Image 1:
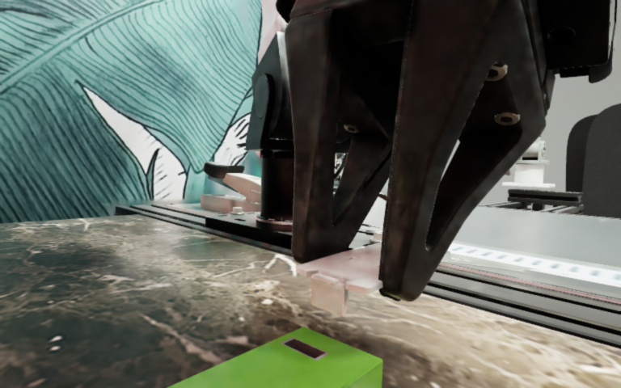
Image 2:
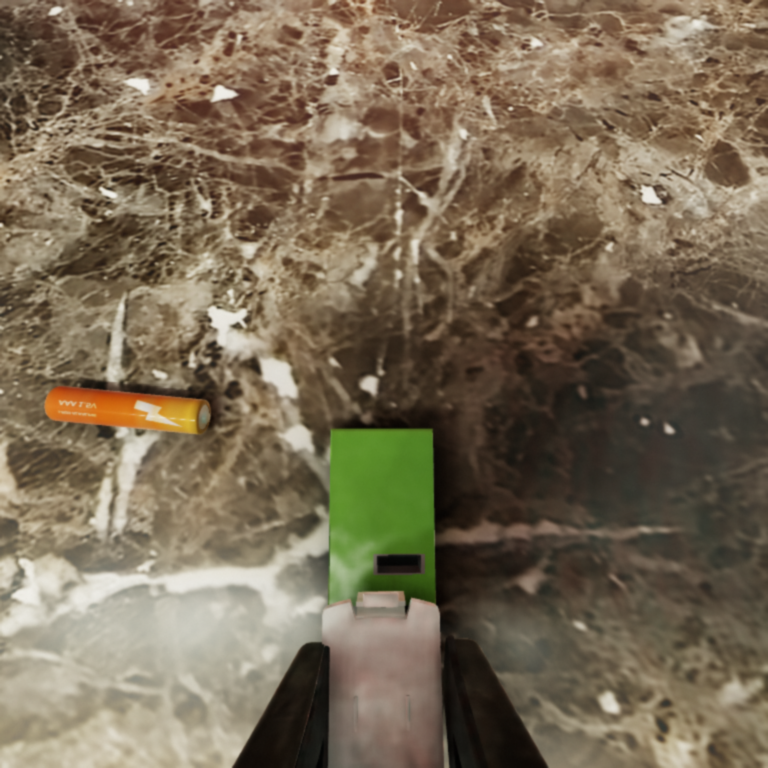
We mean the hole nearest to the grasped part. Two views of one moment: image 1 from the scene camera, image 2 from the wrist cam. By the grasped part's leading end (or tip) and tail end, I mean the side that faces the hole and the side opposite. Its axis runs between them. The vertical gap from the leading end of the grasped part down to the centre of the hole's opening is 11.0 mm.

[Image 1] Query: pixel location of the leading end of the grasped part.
(328, 310)
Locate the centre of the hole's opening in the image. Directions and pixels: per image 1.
(304, 348)
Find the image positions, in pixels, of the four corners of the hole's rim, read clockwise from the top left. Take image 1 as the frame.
(283, 343), (294, 338), (325, 352), (314, 358)
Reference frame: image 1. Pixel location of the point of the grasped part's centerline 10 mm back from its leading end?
(329, 274)
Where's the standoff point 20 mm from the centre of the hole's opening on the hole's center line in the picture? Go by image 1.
(306, 276)
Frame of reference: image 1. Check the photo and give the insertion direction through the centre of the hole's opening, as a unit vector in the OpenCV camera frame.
[-0.04, 1.00, 0.07]
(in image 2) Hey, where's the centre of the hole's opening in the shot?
(399, 564)
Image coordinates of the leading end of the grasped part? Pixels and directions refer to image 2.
(380, 594)
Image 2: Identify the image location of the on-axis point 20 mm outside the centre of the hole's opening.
(405, 592)
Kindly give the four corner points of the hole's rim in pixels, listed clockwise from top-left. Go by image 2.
(377, 555), (420, 555), (421, 572), (377, 573)
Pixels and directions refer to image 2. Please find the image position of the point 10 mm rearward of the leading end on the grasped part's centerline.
(380, 611)
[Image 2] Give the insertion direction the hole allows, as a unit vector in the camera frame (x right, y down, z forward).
[-0.03, 0.13, 0.99]
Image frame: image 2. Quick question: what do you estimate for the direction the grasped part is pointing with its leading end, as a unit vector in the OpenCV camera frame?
[-0.01, 0.14, 0.99]
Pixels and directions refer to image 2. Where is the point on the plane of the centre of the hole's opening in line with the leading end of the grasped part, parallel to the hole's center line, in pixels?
(379, 578)
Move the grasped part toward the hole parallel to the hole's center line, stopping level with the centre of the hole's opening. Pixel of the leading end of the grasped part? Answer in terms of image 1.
(326, 350)
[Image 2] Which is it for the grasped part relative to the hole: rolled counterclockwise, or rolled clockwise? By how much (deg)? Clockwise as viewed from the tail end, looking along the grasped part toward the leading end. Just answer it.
1 deg counterclockwise
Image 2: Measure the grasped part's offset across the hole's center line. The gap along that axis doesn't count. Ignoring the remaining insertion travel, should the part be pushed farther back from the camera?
No.
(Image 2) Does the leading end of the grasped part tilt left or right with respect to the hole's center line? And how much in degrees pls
1 deg right
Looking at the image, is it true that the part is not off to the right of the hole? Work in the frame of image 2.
Yes
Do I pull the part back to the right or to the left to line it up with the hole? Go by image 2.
right
